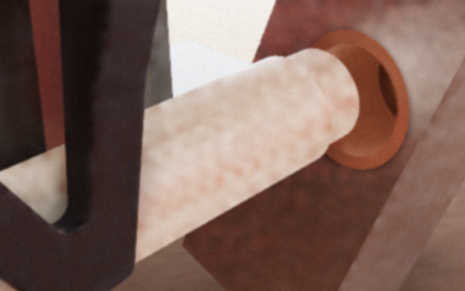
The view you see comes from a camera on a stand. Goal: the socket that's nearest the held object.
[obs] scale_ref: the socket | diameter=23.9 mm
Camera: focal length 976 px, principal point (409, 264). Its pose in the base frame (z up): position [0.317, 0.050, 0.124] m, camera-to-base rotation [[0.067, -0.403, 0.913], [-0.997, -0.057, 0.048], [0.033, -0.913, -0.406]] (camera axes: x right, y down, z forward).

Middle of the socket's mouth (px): (351, 101)
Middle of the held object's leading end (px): (326, 91)
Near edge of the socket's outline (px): (394, 89)
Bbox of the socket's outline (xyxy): [309, 44, 397, 156]
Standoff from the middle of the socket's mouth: 0.0082 m
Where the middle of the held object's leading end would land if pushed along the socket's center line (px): (351, 84)
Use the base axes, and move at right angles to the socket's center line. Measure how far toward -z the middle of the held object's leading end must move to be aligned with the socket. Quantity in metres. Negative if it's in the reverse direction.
+0.0035
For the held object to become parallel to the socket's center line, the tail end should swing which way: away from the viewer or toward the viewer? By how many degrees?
7° toward
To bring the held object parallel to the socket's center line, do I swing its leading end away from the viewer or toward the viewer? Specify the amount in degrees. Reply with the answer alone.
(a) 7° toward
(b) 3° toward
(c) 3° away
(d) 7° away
d
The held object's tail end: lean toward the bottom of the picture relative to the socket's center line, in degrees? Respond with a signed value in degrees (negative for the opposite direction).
+8
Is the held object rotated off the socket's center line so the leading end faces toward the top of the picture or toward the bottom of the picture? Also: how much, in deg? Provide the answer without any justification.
8° up
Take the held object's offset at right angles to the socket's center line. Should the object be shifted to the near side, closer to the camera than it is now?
No
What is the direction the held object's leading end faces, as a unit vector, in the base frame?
[0.80, -0.57, 0.17]
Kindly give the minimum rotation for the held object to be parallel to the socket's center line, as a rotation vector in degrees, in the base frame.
[5, 9, 4]
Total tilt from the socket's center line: 11°
